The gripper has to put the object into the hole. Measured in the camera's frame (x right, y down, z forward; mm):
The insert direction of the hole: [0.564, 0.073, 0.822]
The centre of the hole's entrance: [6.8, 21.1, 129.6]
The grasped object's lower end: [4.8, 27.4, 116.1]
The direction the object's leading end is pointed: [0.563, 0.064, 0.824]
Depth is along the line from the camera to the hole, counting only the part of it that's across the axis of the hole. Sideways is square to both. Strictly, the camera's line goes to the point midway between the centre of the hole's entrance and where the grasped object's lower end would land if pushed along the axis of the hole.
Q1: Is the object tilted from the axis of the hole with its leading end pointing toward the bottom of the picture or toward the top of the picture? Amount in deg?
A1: Up, 1°

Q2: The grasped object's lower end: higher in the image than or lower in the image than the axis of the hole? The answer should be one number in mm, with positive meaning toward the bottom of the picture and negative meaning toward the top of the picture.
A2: 8.5

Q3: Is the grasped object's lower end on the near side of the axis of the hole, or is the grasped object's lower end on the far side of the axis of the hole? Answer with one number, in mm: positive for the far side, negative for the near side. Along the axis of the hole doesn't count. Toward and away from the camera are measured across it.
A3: -4.0
